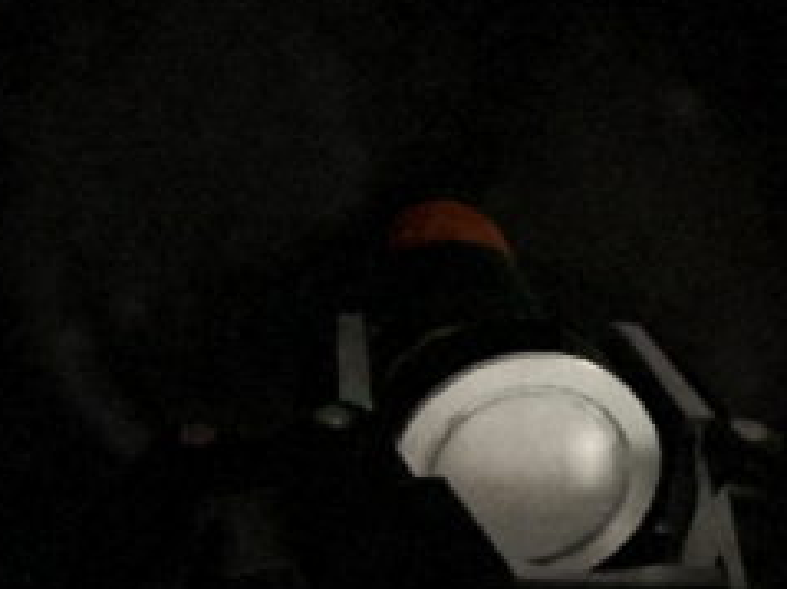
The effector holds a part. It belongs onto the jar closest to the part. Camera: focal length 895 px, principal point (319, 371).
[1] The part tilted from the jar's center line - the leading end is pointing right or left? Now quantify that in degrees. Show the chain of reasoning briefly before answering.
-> Leading end at (503, 434)
10 mm back along its center line: (517, 465)
If it were straight, that would be at (513, 469)
The difference has a component of 4.1 px right
At about 6.72 px/mm, that's 4.1 / 6.72 = 0.6 mm
Its rear end leans asin(0.6 / 10) = 3° that way, so its leading end points left
Final answer: left, 3°
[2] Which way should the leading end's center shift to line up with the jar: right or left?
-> left
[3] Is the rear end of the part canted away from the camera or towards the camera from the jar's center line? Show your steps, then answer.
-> If it were straight, the part would be seen about 33° from end-on
It's seen about 30° from end-on
Its rear end leans 33 - 30 = 3° towards the camera, so its leading end points away from the camera
Final answer: towards
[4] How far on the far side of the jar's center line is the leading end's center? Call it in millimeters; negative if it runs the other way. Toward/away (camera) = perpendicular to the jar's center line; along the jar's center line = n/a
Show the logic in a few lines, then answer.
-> Leading end at (503, 434), jar at (470, 407)
Gap along the axis ≈ 26.1 mm
Pushed straight on, it lands at (480, 360)
Its miss has a component of 42.2 px towards the camera
Scale that way ≈ 4.58 px/mm
Offset = 42.2 / 4.58 = 9.2 mm
Final answer: -9.2
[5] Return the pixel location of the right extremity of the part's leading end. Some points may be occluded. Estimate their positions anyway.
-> (625, 397)
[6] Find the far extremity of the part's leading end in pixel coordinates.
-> (530, 532)
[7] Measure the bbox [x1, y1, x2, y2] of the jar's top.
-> [376, 321, 564, 485]
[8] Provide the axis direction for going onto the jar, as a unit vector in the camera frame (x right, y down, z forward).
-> [0.02, -0.47, 0.88]
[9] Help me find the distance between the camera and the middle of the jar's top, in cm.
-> 17.5 cm
